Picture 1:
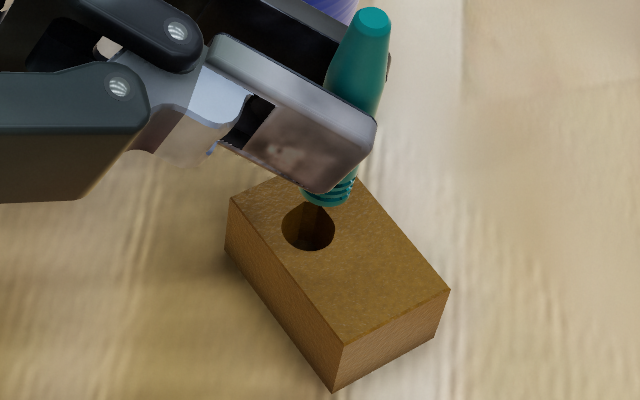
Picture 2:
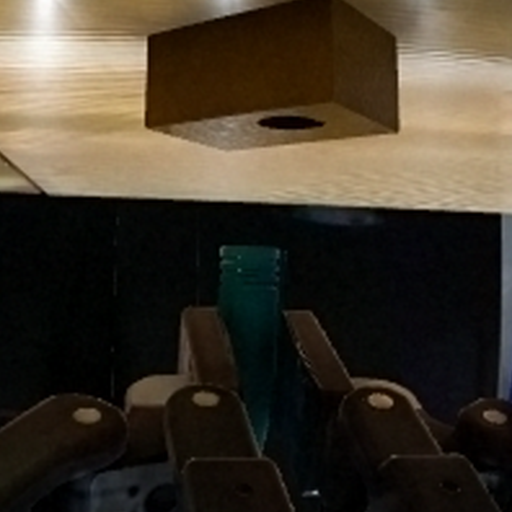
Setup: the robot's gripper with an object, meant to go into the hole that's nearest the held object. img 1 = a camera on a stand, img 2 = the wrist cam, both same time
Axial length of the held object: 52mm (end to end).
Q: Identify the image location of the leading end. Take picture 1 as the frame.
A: (324, 183)
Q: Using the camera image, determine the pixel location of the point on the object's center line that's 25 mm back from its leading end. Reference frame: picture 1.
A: (346, 109)
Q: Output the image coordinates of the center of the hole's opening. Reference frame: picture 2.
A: (291, 123)
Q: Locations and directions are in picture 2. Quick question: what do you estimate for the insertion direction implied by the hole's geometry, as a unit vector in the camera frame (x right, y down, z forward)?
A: [0.05, -0.99, 0.09]
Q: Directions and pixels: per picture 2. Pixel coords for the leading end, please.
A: (253, 246)
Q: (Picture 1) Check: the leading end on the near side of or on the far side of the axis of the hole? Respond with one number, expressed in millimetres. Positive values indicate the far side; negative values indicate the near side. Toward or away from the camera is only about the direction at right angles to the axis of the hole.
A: -7.2
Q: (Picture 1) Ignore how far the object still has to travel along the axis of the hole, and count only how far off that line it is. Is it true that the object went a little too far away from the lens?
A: No
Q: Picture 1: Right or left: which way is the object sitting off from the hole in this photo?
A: right
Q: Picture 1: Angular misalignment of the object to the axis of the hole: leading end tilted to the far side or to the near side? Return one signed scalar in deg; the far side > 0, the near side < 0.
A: 0
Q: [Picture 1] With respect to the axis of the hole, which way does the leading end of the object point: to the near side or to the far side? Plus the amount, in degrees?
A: 0°
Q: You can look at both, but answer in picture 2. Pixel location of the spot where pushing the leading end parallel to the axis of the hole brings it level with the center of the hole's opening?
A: (256, 123)
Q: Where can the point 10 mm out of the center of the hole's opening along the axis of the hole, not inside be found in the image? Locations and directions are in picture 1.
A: (313, 200)
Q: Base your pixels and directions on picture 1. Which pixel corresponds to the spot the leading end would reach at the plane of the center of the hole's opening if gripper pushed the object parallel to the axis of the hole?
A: (311, 251)
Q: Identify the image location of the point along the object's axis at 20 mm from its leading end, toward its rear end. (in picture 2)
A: (248, 344)
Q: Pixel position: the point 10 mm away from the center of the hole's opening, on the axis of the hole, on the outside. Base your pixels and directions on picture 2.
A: (291, 170)
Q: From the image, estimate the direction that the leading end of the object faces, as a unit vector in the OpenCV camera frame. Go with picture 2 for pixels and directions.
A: [0.05, -1.00, 0.03]
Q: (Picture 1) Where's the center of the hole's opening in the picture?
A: (308, 225)
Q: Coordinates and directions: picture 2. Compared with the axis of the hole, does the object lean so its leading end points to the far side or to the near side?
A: Near side
